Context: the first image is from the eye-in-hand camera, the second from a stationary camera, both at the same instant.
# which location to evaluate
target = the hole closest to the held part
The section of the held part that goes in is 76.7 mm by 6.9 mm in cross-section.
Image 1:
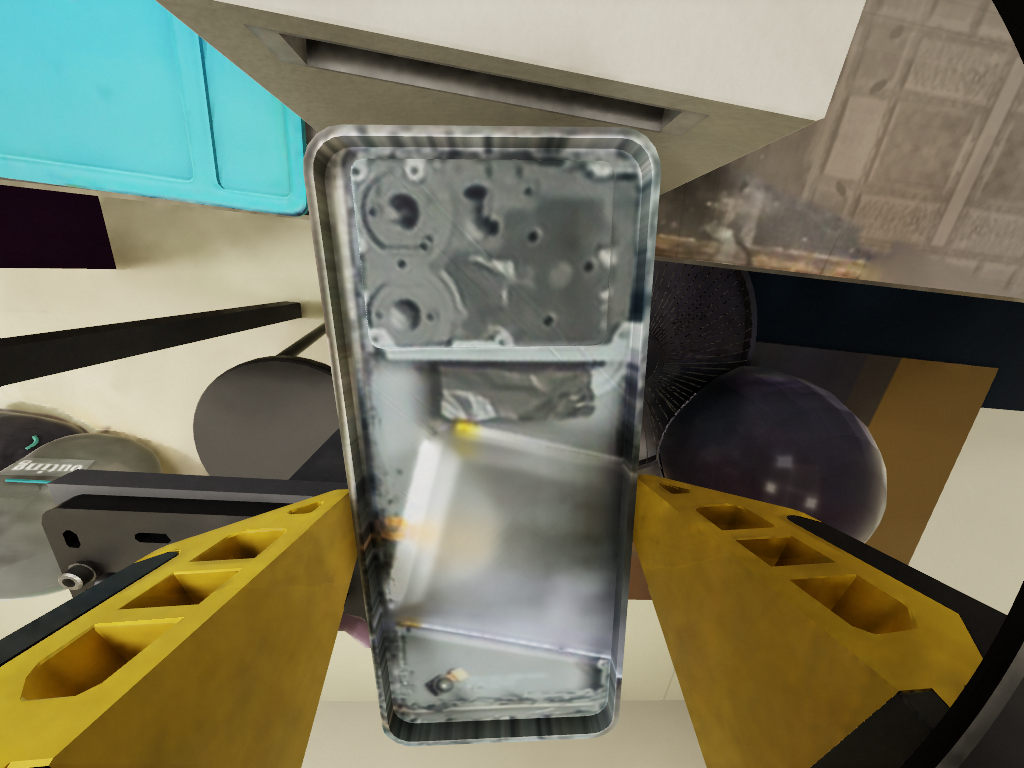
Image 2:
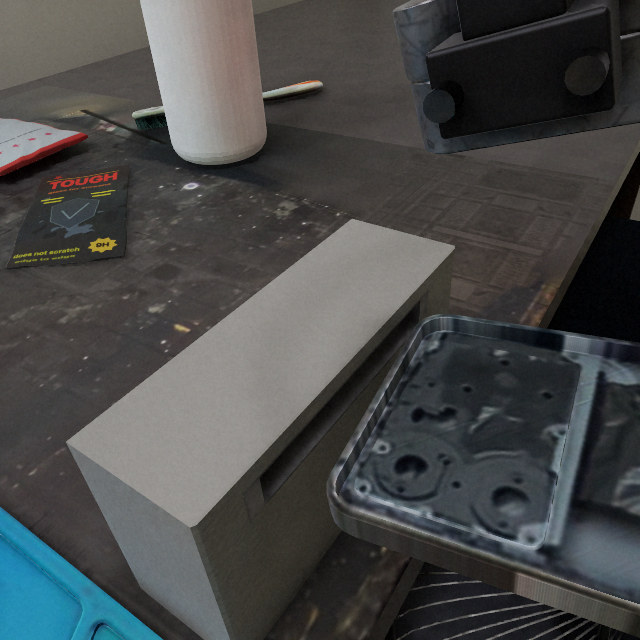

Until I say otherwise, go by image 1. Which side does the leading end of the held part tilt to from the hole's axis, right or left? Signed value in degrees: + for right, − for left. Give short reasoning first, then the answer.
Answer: Leading end at [486, 133]
50 mm back along its center line: [492, 360]
If it were straight, that would be at [466, 355]
The difference has a component of 25.8 px right
At about 3.88 px/mm, that's 25.8 / 3.88 = 6.6 mm
Its back end leans asin(6.6 / 50) = 8° that way, so its leading end points left
Final answer: -8
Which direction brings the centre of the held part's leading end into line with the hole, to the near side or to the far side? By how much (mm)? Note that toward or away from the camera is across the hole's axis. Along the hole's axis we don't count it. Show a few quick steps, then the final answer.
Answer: Image 1: leading end at [486, 133], hole at [491, 88]
Image 2: leading end at [379, 399], hole at [353, 387]
Let g be the gap along the axis, d the offset away from image 1's camera, and s the offset to the right in image 1
s ≈ -0.2 mm
In image 1 it looks 7.6 mm out along the axis: 0.92 g + 0.39 d = 7.6
In image 2 it looks 0.0 mm across the axis (down is positive): 0.69 d - 0.73 s = 0.0
Solving: g = 8.4 mm, d = -0.2 mm
Final answer: far side, 0.2 mm
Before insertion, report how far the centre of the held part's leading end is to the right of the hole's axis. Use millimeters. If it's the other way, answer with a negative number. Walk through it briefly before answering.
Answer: Leading end at [486, 133], hole at [491, 88]
Gap along the axis ≈ 8.4 mm
Pushed straight in, it lands at [490, 87]
Its miss has a component of 1.1 px left
Scale that way ≈ 4.81 px/mm
Offset = 1.1 / 4.81 = 0.2 mm
Final answer: -0.2
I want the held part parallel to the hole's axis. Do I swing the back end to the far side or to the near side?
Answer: far side
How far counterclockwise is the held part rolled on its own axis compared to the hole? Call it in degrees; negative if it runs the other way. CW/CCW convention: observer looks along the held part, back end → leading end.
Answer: 0
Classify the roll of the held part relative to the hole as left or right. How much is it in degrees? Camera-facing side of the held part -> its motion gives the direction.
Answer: 0°
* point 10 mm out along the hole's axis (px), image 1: [486, 143]
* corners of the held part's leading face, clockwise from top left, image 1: [318, 123], [645, 127], [632, 143], [334, 139]
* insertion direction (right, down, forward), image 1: [0.13, -0.94, -0.31]
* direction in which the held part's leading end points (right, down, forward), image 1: [-0.01, -0.97, -0.22]
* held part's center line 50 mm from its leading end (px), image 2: [580, 446]
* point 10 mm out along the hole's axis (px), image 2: [385, 401]
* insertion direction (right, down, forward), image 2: [-0.82, -0.31, 0.48]
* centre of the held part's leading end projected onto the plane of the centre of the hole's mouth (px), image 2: [353, 387]
